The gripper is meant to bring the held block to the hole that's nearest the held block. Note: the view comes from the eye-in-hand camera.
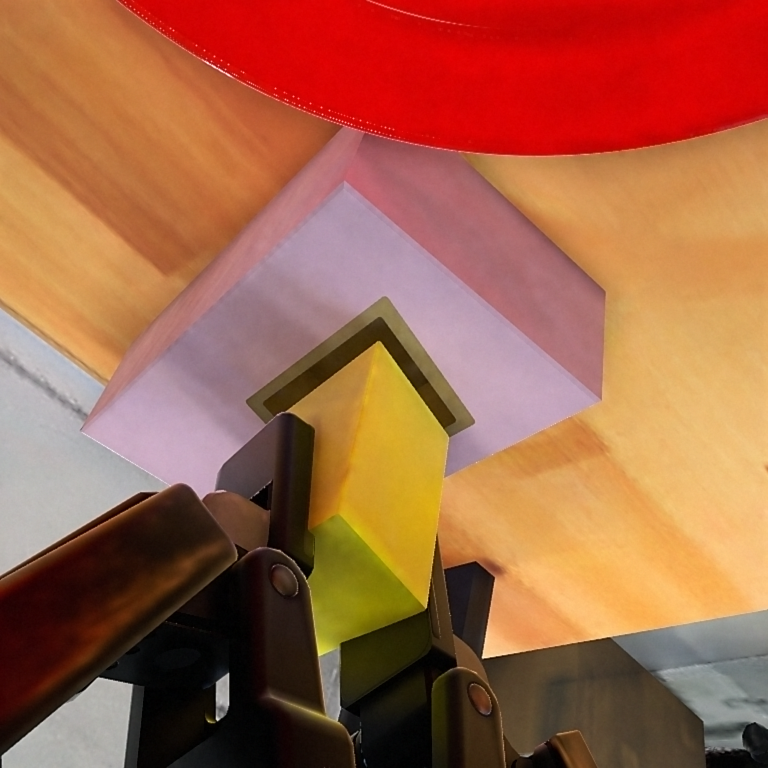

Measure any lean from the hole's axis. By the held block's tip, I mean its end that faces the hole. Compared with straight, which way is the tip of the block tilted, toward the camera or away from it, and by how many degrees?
Away from the camera, 3.2°
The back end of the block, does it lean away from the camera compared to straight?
No
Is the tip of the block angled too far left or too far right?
Too far left
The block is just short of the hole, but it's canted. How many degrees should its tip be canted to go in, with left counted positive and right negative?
-2.3°
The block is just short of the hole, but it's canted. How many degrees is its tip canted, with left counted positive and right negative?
+2.3°
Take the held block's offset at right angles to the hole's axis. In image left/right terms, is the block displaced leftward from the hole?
No
